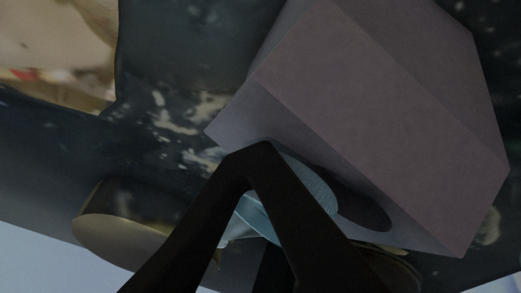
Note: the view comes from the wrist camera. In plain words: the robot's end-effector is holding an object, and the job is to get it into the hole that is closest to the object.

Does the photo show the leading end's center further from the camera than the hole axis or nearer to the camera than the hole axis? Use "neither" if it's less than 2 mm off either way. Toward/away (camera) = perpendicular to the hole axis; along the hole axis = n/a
neither

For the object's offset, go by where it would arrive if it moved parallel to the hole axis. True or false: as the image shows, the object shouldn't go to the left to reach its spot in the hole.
True

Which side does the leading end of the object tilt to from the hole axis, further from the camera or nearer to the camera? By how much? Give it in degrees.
6° further

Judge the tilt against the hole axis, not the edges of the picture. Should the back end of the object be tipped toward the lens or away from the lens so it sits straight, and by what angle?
Away from the lens, 6°

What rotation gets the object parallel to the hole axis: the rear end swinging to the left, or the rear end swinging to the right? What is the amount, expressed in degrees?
1° left

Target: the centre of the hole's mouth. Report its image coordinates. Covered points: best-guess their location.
[340, 197]

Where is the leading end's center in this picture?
[295, 181]

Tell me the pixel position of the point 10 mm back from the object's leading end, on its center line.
[277, 207]

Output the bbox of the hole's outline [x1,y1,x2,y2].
[294, 161, 391, 232]

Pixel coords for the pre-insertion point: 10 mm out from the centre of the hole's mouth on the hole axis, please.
[322, 224]

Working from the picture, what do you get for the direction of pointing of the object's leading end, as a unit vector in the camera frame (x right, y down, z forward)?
[0.58, -0.73, 0.37]

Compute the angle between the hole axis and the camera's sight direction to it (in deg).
73

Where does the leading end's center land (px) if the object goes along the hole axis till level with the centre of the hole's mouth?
[303, 170]

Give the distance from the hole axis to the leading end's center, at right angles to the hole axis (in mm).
14
